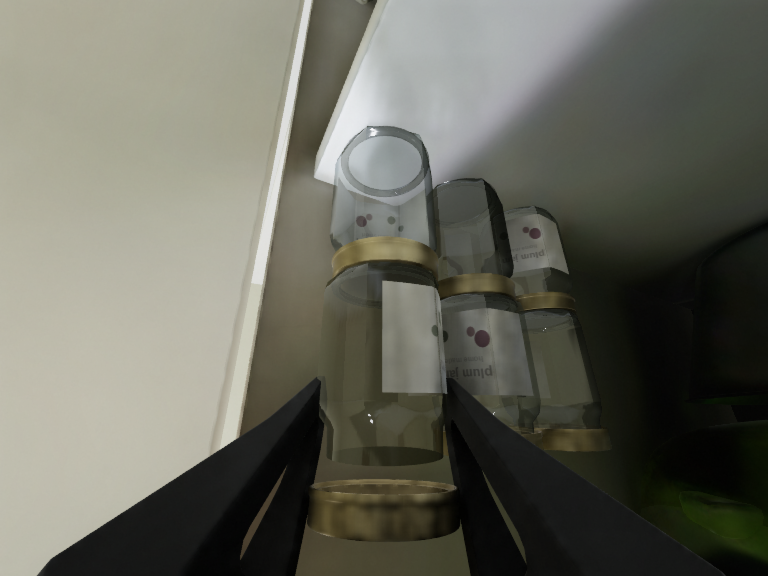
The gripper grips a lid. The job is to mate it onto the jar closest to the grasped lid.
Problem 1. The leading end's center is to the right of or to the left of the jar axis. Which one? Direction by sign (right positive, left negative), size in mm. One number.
-0.3

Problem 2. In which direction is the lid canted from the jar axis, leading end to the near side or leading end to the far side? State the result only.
far side

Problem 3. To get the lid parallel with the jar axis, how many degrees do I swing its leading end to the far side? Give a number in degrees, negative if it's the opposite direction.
-8

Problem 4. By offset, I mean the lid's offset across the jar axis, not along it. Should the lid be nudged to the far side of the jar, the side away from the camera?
Yes

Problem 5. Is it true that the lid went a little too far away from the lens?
No

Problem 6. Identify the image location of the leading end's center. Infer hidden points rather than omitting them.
(383, 485)

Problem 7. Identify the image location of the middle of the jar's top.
(384, 454)

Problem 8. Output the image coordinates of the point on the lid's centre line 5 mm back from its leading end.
(383, 504)

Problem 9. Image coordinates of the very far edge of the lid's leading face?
(383, 479)

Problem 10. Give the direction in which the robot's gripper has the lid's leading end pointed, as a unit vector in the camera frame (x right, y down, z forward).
[0.01, -0.87, 0.50]

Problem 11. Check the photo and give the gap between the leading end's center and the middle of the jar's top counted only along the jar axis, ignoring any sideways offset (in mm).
7.8 mm

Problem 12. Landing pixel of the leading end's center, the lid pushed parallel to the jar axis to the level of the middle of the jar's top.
(383, 457)

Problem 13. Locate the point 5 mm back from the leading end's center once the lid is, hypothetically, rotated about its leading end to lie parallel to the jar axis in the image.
(383, 503)
